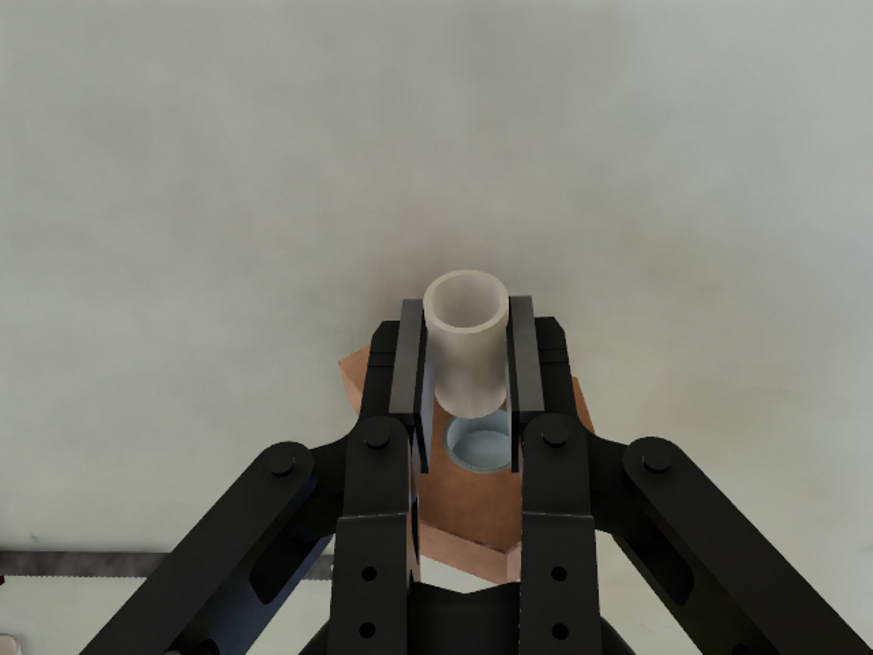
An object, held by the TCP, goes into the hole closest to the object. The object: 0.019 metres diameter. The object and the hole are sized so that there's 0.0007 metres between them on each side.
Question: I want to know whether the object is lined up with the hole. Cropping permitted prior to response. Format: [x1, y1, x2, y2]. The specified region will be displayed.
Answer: [290, 230, 620, 560]
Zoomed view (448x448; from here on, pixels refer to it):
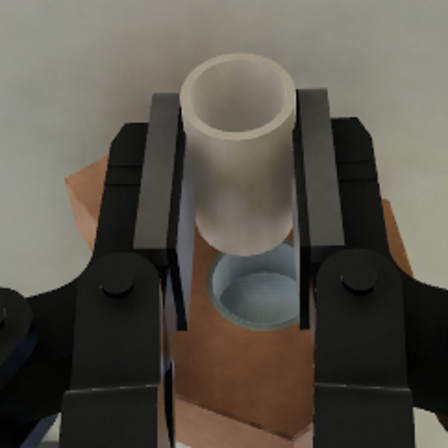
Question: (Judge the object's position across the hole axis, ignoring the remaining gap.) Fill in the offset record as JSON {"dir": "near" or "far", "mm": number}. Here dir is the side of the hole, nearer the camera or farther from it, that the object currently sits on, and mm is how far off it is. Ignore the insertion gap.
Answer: {"dir": "far", "mm": 5.2}
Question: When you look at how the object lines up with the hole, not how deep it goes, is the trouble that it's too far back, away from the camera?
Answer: Yes
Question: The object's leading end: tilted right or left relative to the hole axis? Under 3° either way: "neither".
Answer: neither
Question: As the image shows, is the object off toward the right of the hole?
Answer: No
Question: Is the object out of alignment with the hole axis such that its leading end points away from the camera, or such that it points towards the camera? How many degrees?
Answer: Away, 5°
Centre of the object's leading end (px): [245, 213]
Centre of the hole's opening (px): [263, 281]
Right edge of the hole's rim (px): [315, 279]
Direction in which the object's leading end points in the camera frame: [0.07, 0.64, 0.77]
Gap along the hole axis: 14.9 mm
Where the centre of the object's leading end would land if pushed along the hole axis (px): [247, 260]
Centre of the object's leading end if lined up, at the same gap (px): [262, 234]
